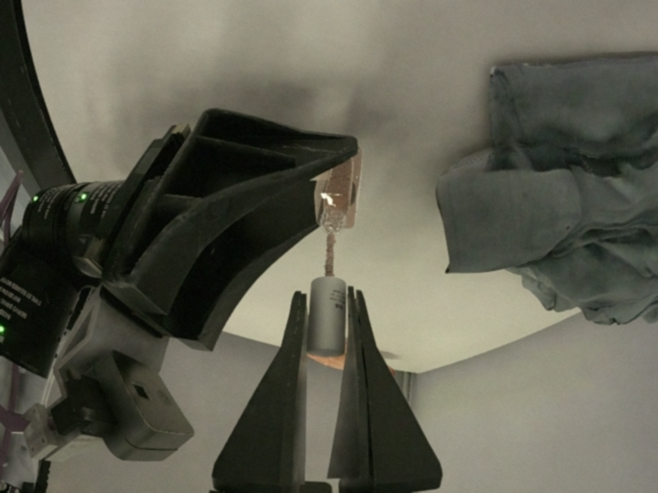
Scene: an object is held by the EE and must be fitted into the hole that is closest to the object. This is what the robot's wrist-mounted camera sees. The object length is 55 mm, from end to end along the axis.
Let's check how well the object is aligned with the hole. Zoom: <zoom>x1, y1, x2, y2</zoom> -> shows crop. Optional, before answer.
<zoom>260, 190, 360, 290</zoom>
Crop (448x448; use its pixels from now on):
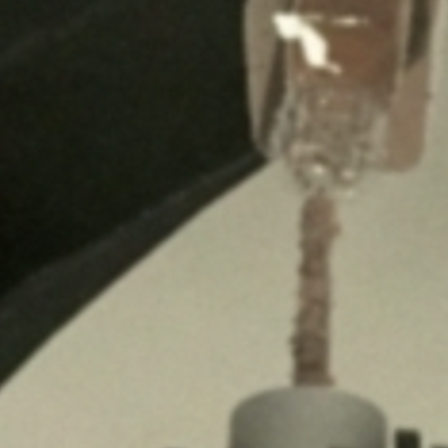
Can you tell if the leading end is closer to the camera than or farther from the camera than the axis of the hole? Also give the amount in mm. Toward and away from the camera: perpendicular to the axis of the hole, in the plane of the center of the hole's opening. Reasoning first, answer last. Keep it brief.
Leading end at (320, 198), hole at (321, 177)
Gap along the axis ≈ 1.3 mm
Pushed straight in, it lands at (321, 188)
Its miss has a component of 11.1 px farther from the camera
Scale that way ≈ 5.8 px/mm
Offset = 11.1 / 5.8 = 1.9 mm
Answer: 1.9 mm farther
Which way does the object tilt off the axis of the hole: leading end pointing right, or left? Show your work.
Leading end at (320, 198)
20 mm back along its center line: (312, 372)
If it were straight, that would be at (290, 369)
The difference has a component of 22.3 px right
At about 10.65 px/mm, that's 22.3 / 10.65 = 2.1 mm
Its rear end leans asin(2.1 / 20) = 6° that way, so its leading end points left
Answer: left
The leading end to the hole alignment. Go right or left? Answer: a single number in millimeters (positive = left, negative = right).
0.3
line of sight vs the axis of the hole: 54°
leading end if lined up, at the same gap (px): (319, 187)
